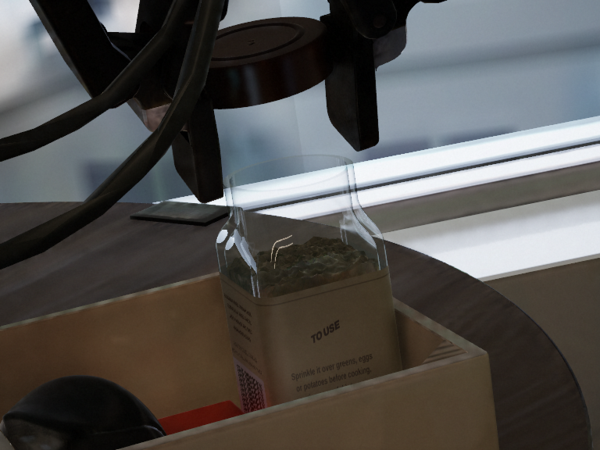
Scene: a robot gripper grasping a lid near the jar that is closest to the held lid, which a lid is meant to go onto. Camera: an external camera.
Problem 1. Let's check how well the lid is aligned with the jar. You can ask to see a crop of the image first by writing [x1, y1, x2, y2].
[160, 0, 440, 280]
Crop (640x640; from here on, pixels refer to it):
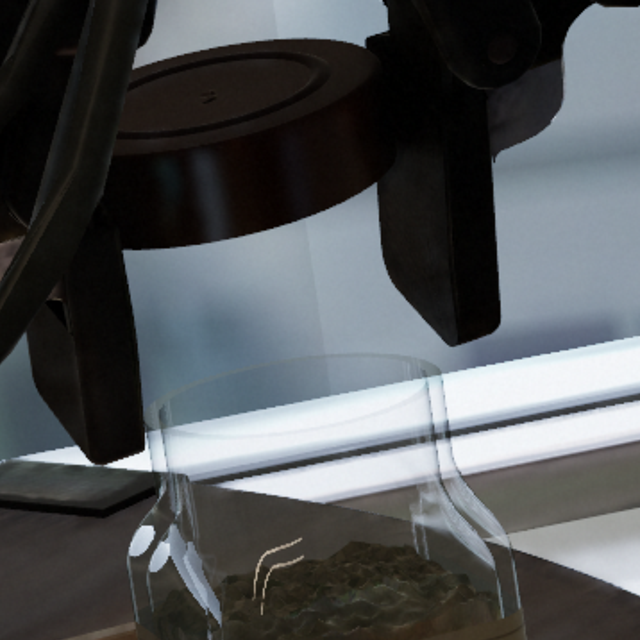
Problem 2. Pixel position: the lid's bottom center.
(226, 186)
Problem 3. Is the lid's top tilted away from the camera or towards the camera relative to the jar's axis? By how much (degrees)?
5° towards
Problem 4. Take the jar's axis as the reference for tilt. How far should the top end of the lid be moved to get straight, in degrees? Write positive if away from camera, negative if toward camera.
+5°
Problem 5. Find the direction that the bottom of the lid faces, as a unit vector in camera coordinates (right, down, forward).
[0.20, 0.91, 0.36]
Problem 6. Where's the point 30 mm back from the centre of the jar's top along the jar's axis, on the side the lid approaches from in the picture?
(258, 166)
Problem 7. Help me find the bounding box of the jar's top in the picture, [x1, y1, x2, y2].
[144, 353, 442, 439]
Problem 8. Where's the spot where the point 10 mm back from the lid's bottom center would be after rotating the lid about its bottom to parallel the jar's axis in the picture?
(214, 109)
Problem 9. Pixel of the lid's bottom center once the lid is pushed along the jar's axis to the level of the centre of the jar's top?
(257, 392)
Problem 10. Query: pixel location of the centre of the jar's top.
(292, 395)
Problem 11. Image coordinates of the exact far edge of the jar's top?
(286, 358)
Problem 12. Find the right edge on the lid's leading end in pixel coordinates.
(397, 150)
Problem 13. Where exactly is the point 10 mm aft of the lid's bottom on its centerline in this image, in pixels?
(210, 112)
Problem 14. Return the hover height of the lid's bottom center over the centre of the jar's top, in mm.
27.2
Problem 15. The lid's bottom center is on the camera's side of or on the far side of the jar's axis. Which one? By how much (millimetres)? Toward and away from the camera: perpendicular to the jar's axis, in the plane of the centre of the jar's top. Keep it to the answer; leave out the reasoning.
3.8 mm to the far side
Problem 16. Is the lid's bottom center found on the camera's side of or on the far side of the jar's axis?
far side
